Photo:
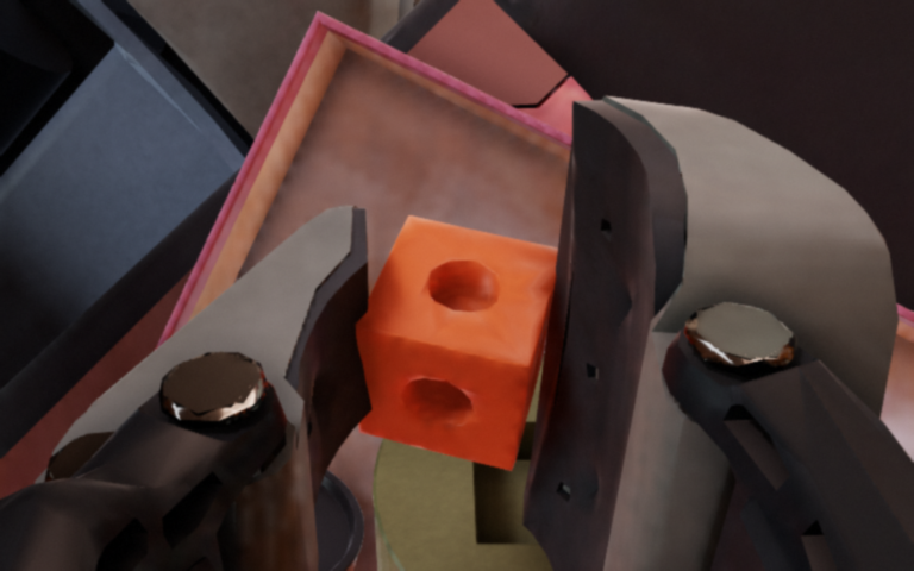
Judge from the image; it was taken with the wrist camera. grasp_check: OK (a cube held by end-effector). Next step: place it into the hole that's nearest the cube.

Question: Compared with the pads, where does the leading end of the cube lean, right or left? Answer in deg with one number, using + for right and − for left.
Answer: -2

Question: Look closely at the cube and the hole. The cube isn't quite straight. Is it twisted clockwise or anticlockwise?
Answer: clockwise

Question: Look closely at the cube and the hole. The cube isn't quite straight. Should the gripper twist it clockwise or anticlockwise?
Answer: anticlockwise

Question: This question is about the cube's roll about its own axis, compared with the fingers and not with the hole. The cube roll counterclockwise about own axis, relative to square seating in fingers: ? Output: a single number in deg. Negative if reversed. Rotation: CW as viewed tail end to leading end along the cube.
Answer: -16

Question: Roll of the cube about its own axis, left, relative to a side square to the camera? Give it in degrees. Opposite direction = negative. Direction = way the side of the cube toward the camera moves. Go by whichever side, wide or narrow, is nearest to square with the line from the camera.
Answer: 11

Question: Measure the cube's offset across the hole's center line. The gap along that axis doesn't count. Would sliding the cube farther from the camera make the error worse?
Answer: No

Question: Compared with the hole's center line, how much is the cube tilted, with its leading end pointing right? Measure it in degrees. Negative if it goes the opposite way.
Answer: -1
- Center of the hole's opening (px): x=543, y=479
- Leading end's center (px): x=455, y=392
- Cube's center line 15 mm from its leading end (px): x=462, y=313
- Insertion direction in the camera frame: [-0.03, 0.70, 0.71]
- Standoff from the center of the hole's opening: 35.7 mm
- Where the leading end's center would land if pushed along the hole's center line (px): x=448, y=531
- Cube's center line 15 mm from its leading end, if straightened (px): x=459, y=314
